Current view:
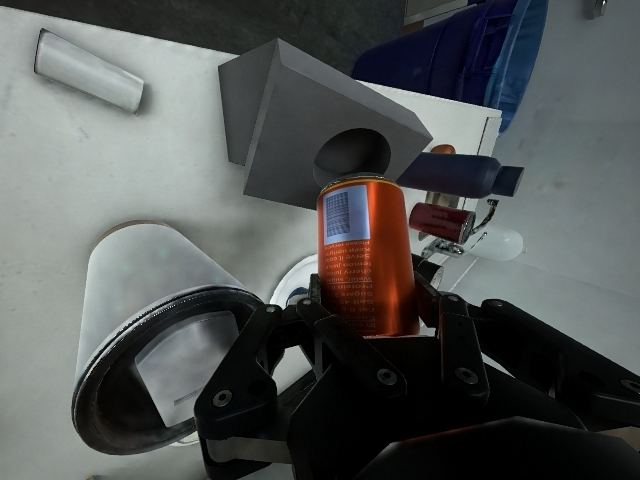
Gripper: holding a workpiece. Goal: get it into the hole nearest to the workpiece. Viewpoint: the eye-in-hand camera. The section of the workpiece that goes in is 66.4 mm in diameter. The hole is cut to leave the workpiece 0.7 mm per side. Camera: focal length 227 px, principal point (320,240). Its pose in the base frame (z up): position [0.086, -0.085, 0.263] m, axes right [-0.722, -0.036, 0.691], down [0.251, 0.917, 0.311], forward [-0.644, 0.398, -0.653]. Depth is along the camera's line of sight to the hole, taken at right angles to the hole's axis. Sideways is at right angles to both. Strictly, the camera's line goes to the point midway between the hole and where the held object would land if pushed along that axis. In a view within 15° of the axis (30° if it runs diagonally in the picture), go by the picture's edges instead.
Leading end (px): (358,189)
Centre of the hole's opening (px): (351,166)
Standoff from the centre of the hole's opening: 29 mm
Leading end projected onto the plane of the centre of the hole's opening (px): (350,166)
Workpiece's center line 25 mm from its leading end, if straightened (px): (366,213)
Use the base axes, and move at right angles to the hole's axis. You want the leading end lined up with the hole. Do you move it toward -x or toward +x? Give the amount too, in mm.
1 mm -x
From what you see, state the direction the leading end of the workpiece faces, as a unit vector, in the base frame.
[-0.40, -0.79, -0.47]
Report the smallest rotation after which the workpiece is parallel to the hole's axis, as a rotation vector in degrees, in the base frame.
[19, -4, -9]
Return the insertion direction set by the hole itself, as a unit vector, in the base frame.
[-0.46, -0.52, -0.72]
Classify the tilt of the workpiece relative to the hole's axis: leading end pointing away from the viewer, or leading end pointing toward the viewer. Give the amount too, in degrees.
16° toward
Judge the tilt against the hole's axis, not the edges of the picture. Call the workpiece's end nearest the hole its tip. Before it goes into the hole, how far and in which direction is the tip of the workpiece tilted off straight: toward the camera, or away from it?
16° toward the camera
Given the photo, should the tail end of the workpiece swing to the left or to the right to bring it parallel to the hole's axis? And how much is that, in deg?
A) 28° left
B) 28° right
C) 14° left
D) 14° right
D
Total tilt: 21°
